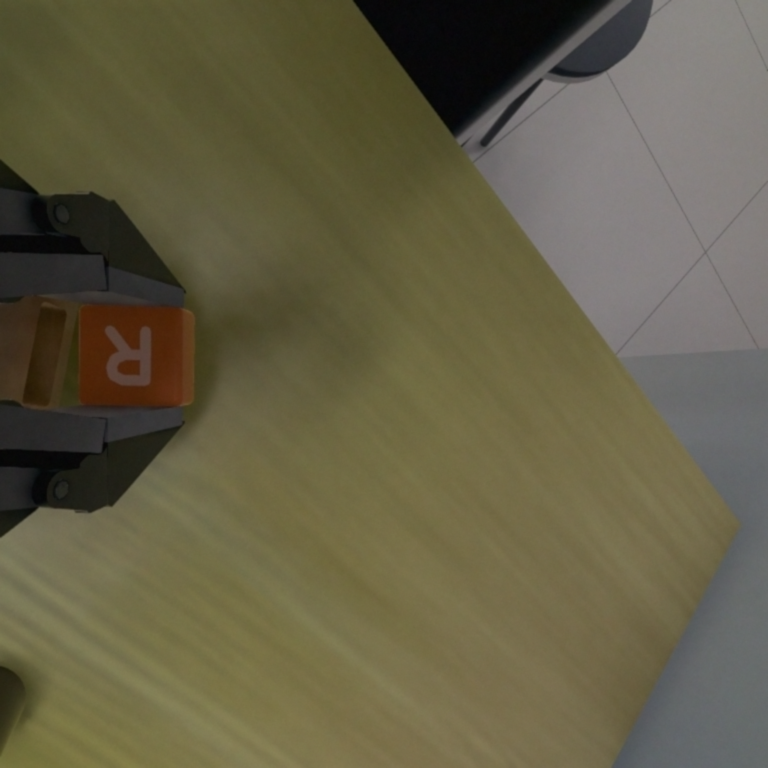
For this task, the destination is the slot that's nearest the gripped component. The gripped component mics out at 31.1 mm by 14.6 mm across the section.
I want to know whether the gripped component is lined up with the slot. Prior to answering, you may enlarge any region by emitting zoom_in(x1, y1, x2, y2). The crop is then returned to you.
zoom_in(0, 260, 230, 490)
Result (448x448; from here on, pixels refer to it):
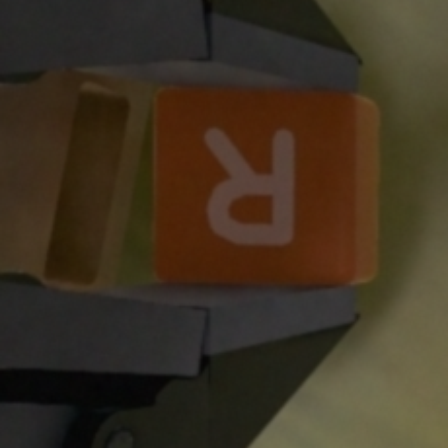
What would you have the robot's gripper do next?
Tilt the gripped component's tail end 8 deg down in the image and 4 deg away from the camera, pivoting on its leading end. Turn it 4 deg clockwise, as seen from its tail end. Shift the gripped component 2 mm down in the image. Then slide it straight in.
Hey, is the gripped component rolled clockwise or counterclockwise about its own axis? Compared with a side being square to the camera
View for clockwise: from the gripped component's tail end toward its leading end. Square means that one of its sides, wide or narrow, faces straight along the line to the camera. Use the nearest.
clockwise
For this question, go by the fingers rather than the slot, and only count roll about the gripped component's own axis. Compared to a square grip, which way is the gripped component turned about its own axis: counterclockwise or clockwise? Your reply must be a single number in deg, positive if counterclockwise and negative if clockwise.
-1
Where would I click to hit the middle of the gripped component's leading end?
[172, 186]
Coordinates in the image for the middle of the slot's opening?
[88, 186]
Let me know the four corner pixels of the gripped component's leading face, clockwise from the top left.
[149, 85], [195, 97], [194, 278], [148, 283]
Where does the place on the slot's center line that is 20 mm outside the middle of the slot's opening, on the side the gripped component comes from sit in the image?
[218, 206]
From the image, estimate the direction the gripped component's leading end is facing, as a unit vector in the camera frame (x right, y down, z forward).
[-1.00, -0.01, -0.06]
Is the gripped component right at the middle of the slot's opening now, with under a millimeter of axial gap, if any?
no
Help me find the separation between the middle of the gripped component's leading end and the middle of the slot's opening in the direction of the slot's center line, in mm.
13 mm
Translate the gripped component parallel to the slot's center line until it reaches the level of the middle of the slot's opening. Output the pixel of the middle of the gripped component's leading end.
[89, 173]
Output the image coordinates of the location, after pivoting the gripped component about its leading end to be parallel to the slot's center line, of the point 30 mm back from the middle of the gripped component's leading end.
[362, 215]
